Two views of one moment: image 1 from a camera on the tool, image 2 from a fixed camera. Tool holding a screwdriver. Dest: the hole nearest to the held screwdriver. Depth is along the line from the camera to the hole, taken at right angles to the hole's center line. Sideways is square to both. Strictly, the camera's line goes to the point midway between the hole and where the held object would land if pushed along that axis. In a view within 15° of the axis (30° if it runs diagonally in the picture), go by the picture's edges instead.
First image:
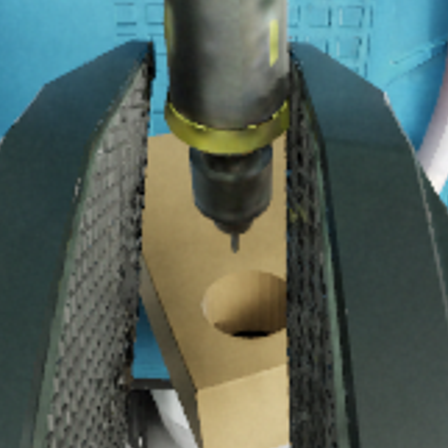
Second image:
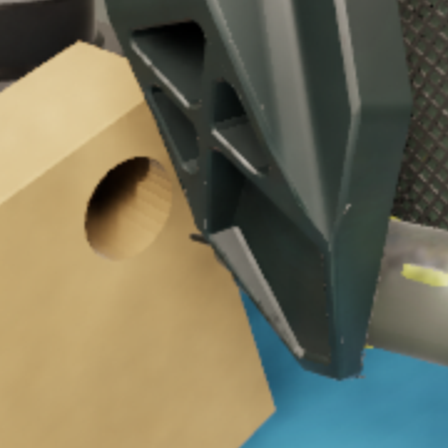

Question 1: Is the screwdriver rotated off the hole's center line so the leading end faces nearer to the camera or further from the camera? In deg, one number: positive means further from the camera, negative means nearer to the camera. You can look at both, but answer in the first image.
14

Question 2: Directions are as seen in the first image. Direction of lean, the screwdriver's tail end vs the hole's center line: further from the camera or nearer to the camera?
nearer

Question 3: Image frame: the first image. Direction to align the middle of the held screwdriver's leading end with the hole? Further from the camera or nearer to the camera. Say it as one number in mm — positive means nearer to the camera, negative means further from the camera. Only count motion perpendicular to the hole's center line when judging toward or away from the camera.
0.6

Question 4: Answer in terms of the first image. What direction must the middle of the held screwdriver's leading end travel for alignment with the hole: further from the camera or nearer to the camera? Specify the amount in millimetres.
nearer, 0.6 mm
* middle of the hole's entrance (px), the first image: [250, 302]
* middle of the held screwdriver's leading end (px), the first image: [235, 251]
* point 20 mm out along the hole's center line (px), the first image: [249, 200]
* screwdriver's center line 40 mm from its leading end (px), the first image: [225, 16]
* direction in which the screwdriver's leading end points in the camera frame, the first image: [-0.01, 0.77, 0.64]
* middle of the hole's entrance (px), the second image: [130, 209]
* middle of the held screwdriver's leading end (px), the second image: [191, 236]
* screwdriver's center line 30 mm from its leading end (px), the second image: [377, 281]
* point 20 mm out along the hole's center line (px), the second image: [229, 267]
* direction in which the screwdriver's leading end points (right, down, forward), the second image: [-0.61, -0.04, 0.79]
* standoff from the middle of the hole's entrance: 10.4 mm
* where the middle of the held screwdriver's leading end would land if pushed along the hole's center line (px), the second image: [142, 208]
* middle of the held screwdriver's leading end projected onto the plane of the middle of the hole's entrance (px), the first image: [237, 300]

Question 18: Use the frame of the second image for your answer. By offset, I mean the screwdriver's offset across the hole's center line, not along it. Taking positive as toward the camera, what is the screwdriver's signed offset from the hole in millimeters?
-2.0 mm
